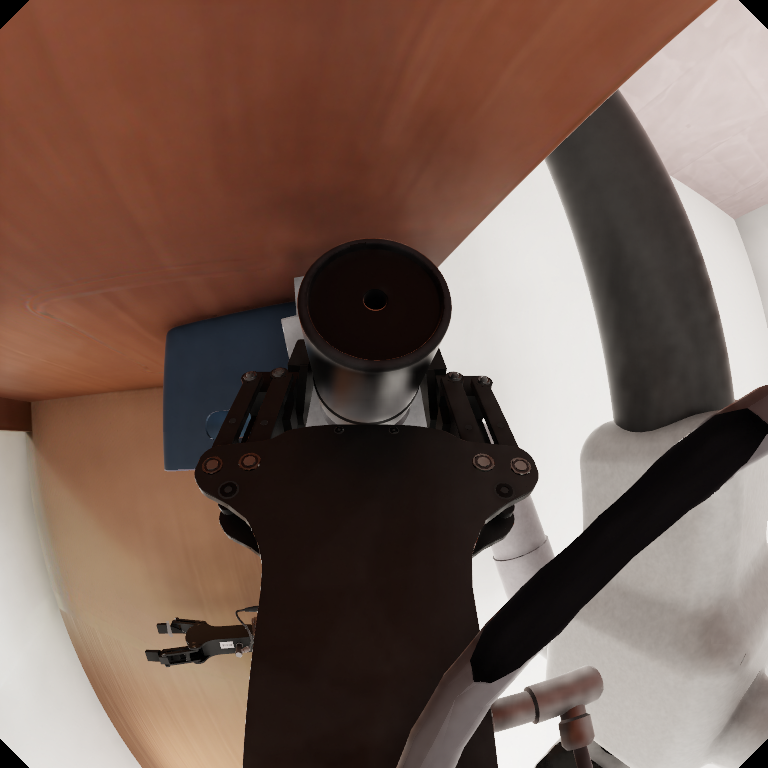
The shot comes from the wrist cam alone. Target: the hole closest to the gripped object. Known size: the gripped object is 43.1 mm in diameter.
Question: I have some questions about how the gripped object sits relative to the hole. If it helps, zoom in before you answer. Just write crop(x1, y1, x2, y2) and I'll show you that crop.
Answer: crop(210, 240, 540, 570)
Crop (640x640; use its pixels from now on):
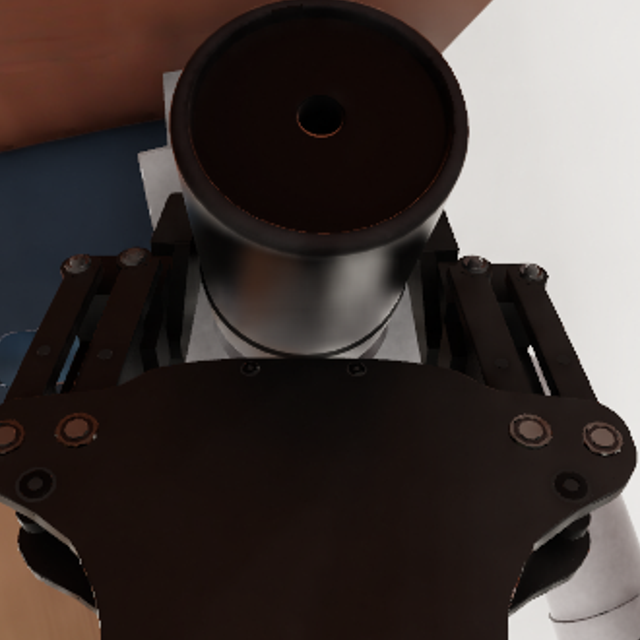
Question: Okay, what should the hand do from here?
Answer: Tilt the gripped object's tail end 3° to the left and 25° toward the bottom of the picture, pivoting on its leading end. Move the gripped object 6.7 mm toward the bottom of the picture. Then guide it straight in.
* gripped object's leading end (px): (301, 282)
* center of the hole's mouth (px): (301, 304)
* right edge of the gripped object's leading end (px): (395, 283)
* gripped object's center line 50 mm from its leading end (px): (312, 189)
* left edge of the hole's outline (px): (210, 304)
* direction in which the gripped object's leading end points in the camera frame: [-0.08, 0.30, 0.95]
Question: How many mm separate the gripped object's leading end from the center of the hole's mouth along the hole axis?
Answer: Can't tell exactly from nearly end-on: about 3 to 21 mm. A side view would help.
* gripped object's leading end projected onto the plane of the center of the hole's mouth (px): (302, 277)
